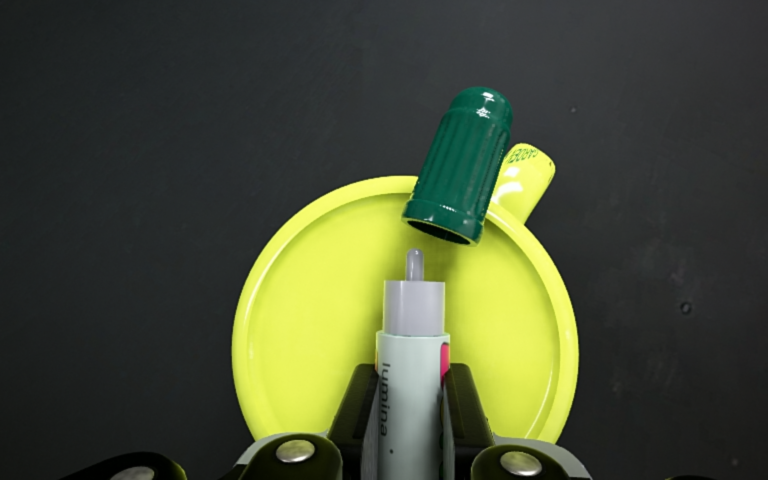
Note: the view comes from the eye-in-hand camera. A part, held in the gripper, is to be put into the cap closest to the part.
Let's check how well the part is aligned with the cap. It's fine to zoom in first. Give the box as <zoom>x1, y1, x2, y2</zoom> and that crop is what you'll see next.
<zoom>200, 120, 550, 470</zoom>
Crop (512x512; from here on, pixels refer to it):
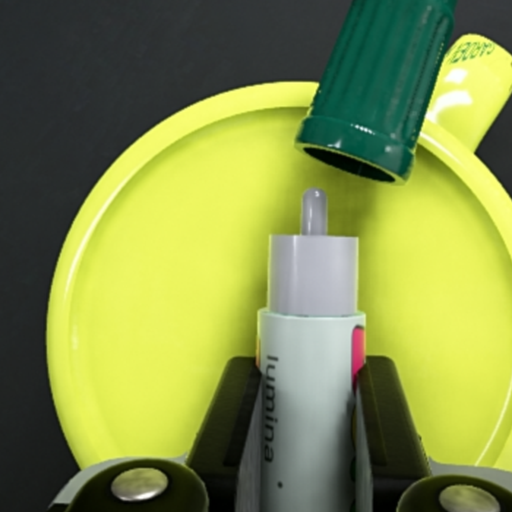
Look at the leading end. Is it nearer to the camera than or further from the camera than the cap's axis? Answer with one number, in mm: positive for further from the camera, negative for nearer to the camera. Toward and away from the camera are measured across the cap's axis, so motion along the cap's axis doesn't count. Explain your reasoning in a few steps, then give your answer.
Leading end at (314, 187), cap at (348, 165)
Gap along the axis ≈ 4.9 mm
Pushed straight in, it lands at (325, 157)
Its miss has a component of 0.6 px further from the camera
Scale that way ≈ 1.01 px/mm
Offset = 0.6 / 1.01 = 0.6 mm
So: 0.6
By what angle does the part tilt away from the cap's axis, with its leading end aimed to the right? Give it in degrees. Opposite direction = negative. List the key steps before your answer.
Leading end at (314, 187)
30 mm back along its center line: (311, 388)
If it were straight, that would be at (246, 375)
The difference has a component of 65.3 px to the right
At about 6.77 px/mm, that's 65.3 / 6.77 = 9.6 mm
Its back end leans asin(9.6 / 30) = 19° that way, so its leading end points to the left
So: -19
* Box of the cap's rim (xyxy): [303, 146, 395, 182]
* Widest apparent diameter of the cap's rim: 98 px
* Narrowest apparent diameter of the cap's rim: 15 px
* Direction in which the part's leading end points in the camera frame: [0.02, -0.99, 0.11]
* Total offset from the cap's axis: 3.8 mm
